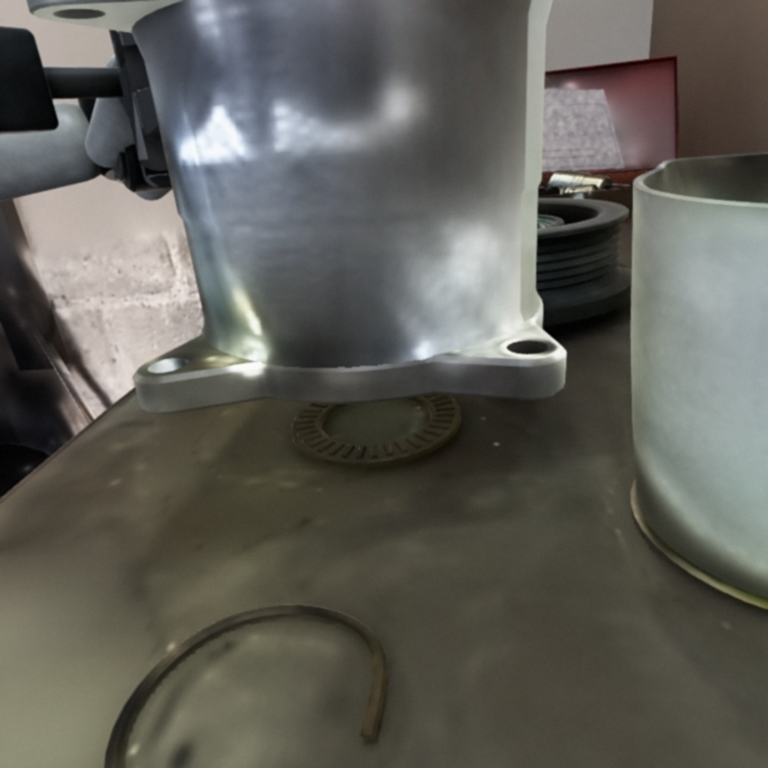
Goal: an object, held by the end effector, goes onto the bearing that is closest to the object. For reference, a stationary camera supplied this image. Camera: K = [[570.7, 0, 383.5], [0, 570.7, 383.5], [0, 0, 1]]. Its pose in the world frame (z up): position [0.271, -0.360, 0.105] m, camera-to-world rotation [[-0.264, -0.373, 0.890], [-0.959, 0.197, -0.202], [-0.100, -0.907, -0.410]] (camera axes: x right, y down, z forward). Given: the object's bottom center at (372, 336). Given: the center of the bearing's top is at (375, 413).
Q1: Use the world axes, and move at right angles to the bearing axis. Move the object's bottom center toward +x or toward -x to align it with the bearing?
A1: +x

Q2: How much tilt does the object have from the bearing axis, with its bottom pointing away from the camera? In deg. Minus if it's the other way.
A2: -1

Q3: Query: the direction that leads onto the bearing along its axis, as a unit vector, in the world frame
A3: [0.00, 0.00, -1.00]

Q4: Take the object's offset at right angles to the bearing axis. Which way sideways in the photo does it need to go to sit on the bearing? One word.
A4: left

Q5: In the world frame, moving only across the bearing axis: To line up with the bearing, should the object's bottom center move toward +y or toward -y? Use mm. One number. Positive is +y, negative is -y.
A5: 2.2

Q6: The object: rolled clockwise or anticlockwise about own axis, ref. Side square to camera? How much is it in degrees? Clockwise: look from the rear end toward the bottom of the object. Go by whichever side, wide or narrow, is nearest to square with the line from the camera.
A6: 11° clockwise

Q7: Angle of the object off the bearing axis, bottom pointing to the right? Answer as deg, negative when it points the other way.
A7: -1

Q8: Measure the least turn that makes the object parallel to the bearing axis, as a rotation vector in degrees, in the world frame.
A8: [-1, 0, 0]

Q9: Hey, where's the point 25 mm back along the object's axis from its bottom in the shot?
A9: (366, 268)

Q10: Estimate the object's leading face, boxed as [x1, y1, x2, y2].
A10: [127, 285, 573, 417]

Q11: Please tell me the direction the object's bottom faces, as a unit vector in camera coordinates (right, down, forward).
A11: [0.08, 0.91, 0.40]

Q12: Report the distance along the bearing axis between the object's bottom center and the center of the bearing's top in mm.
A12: 32.2 mm

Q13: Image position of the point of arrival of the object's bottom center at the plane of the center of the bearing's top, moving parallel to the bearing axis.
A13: (381, 414)

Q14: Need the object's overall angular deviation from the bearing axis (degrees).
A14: 1
